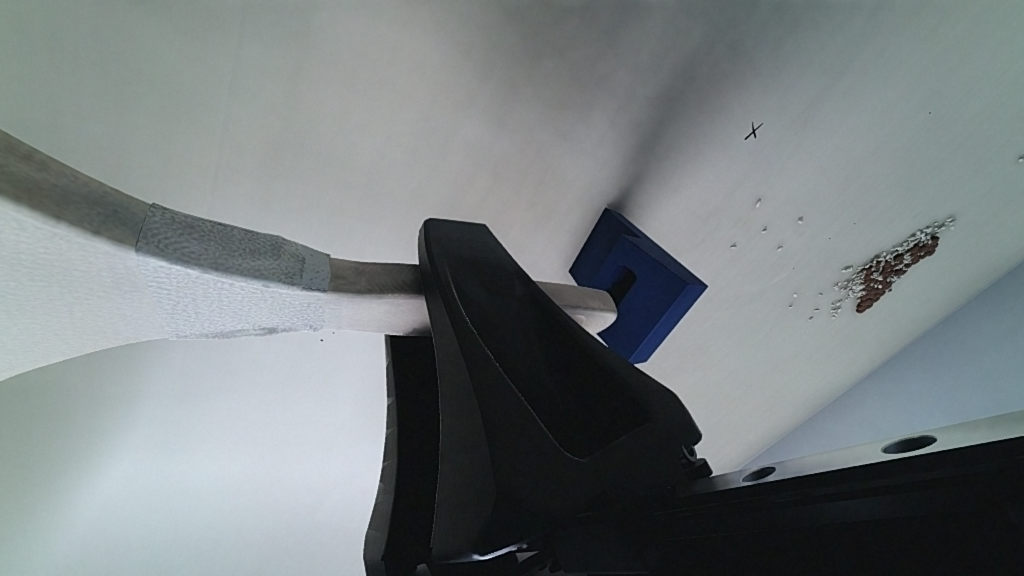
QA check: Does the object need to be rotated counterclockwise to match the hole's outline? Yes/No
Yes
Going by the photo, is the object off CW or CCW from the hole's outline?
It's off 20° CW.
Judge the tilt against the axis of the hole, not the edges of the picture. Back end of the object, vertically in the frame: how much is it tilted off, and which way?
5°, up
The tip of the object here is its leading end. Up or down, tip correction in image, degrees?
Up 5°
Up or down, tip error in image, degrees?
Down 5°
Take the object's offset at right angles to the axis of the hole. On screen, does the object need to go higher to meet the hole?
Yes
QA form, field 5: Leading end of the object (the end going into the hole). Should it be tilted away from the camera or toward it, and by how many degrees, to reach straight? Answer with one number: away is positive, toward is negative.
3°
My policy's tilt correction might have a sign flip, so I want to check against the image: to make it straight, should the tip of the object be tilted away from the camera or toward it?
The tip should be tilted away from the camera.
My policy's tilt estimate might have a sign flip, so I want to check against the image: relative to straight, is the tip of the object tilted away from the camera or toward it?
The tip is tilted toward the camera.
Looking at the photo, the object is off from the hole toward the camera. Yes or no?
Yes
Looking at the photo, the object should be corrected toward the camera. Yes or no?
No
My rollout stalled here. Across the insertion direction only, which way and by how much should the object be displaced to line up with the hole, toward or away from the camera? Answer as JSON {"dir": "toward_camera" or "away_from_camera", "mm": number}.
{"dir": "away_from_camera", "mm": 4.0}
